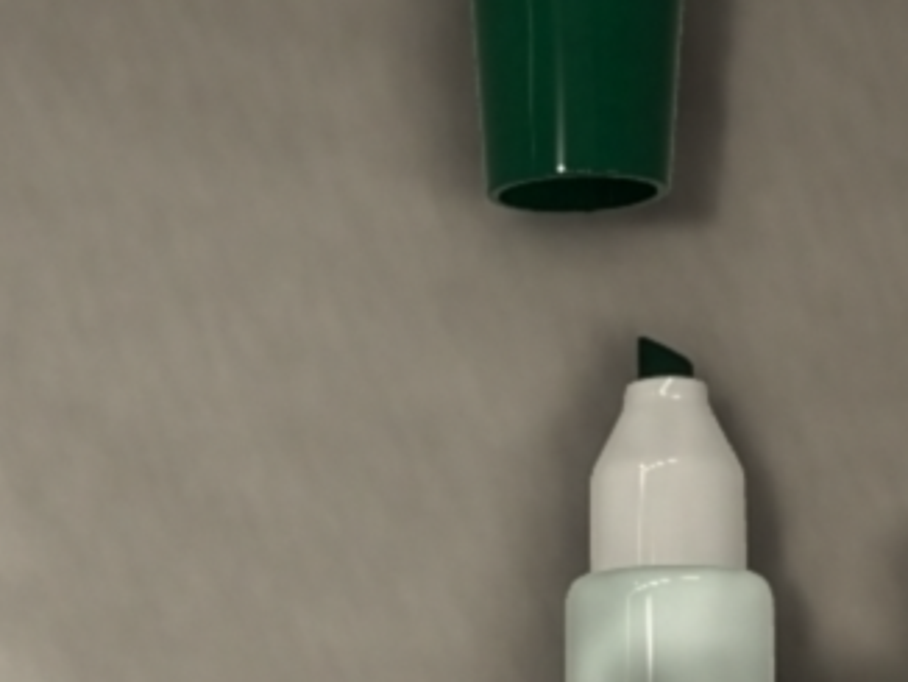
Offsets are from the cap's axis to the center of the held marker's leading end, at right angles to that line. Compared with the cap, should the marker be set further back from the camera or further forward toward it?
Further forward
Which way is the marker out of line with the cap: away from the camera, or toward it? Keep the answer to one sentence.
It is out of line away from the camera.
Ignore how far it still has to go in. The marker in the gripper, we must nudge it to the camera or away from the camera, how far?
To the camera, 6.2 mm.
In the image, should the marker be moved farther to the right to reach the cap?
No
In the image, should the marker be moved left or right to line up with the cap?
Left
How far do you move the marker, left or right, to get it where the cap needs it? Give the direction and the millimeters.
6.4 mm left
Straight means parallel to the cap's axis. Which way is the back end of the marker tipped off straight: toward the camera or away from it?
The back end is tipped toward the camera.
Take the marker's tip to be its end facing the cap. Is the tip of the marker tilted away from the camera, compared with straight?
Yes
